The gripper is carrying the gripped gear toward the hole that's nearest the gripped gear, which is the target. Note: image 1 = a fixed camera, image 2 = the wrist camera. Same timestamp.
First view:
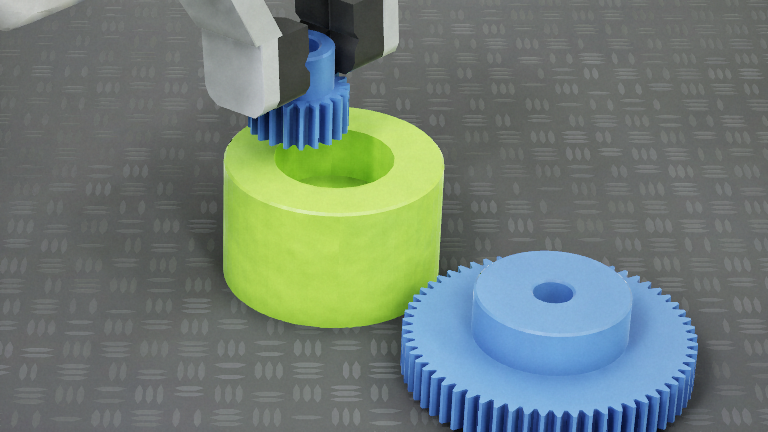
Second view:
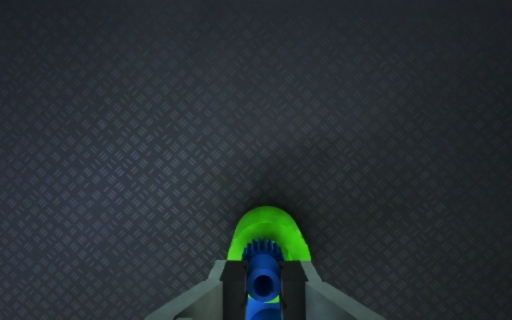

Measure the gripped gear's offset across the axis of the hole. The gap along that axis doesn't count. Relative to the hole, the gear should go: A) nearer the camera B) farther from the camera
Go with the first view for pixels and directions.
A
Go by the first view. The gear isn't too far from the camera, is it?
Yes, it is.
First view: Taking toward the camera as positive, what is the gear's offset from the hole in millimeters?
-2.5 mm
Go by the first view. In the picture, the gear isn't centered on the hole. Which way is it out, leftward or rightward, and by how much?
Leftward, 8.1 mm
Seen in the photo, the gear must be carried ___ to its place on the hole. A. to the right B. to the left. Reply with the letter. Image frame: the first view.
A
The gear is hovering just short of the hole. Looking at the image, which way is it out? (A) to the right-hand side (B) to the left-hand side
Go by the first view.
B
